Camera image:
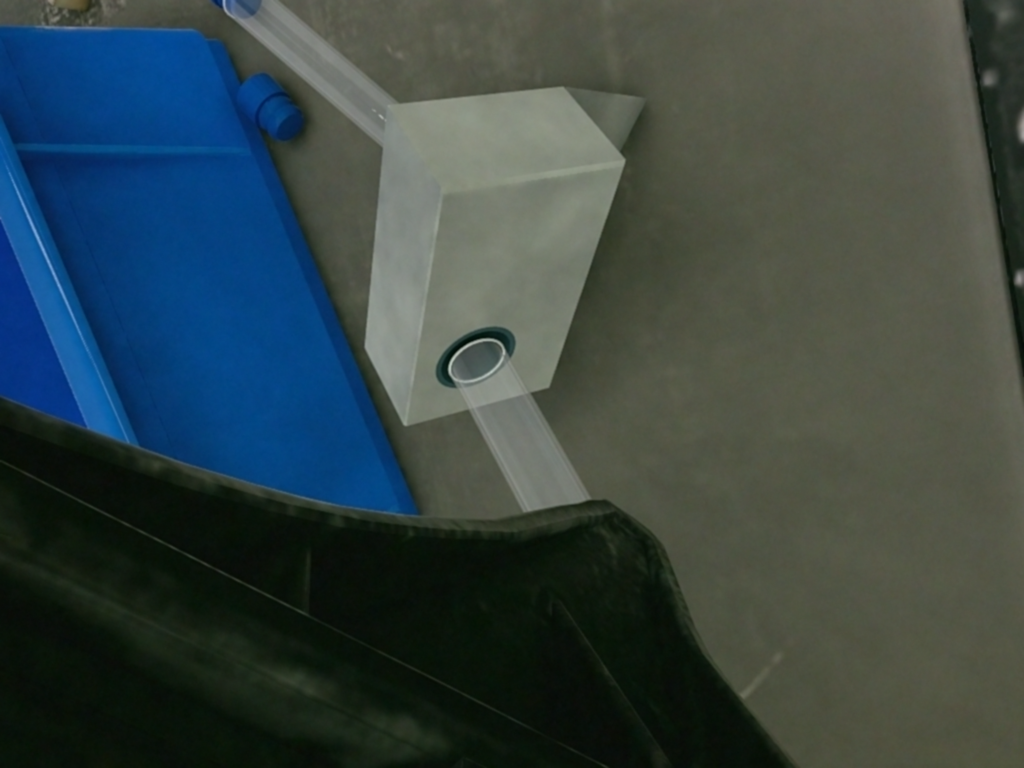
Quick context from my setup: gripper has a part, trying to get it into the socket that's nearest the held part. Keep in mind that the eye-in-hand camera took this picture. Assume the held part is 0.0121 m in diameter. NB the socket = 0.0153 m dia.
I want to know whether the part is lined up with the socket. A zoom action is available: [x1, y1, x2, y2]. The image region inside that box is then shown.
[350, 290, 610, 550]
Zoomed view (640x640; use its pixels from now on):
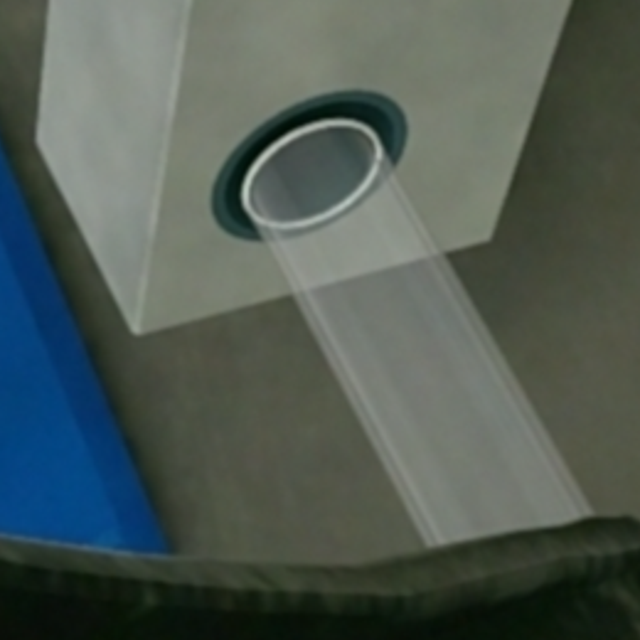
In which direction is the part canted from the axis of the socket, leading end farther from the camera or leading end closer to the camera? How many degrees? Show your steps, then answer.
If it were straight, the part would be seen about 56° from end-on
It's seen about 53° from end-on
Its tail end leans 56 - 53 = 3° closer to the camera, so its leading end points farther from the camera
Answer: farther, 3°
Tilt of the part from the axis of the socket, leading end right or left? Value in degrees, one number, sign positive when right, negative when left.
1
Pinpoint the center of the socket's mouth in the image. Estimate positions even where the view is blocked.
(310, 168)
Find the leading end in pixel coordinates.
(311, 173)
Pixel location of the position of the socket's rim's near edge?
(282, 121)
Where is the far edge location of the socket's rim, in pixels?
(336, 212)
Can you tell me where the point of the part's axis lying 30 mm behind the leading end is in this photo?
(471, 460)
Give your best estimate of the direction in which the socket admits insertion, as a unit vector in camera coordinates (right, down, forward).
[-0.44, -0.73, 0.52]
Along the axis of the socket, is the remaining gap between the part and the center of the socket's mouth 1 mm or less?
yes
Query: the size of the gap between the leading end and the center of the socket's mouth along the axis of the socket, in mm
0.8 mm
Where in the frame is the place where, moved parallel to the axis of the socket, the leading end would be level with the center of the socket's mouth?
(307, 166)
